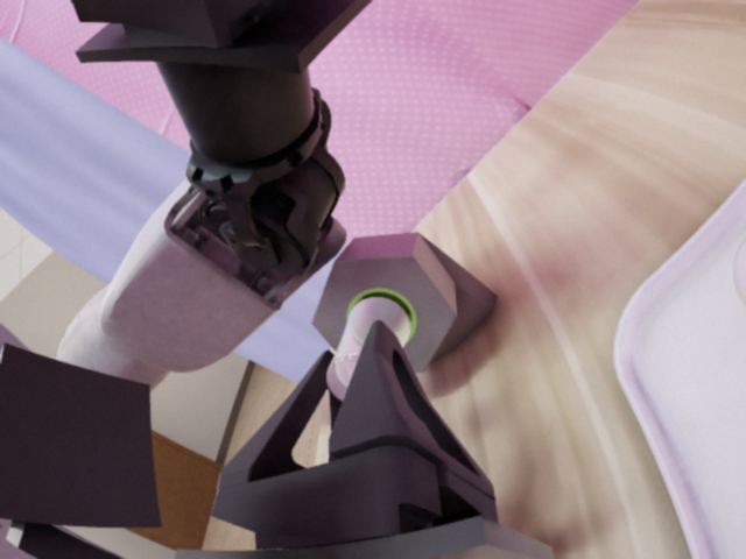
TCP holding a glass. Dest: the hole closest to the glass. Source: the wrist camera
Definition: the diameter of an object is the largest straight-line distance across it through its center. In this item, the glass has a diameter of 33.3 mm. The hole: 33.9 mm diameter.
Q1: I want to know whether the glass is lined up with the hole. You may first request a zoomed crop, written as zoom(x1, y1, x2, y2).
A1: zoom(300, 240, 420, 360)
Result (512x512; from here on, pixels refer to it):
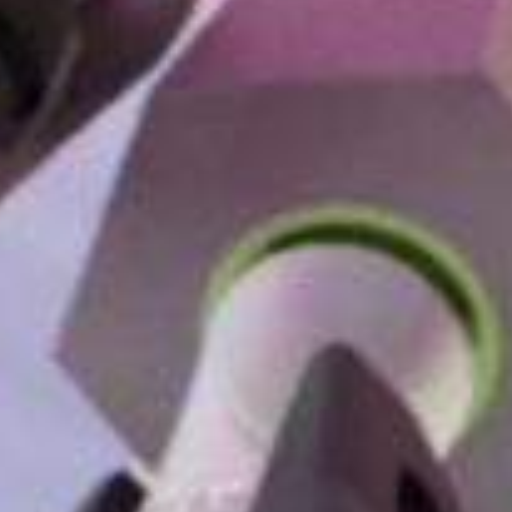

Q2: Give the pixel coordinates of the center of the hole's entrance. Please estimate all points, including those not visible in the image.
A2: [348, 345]

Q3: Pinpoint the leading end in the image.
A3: [337, 370]

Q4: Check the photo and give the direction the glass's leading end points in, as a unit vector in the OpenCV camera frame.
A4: [0.19, -0.31, 0.93]

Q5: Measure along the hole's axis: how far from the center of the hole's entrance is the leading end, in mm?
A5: 7.5 mm

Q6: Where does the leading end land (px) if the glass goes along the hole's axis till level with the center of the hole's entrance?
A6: [347, 342]

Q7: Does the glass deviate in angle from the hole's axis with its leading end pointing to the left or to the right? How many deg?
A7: 2° right

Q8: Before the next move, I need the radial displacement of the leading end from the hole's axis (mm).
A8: 0.5

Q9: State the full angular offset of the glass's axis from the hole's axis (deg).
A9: 4
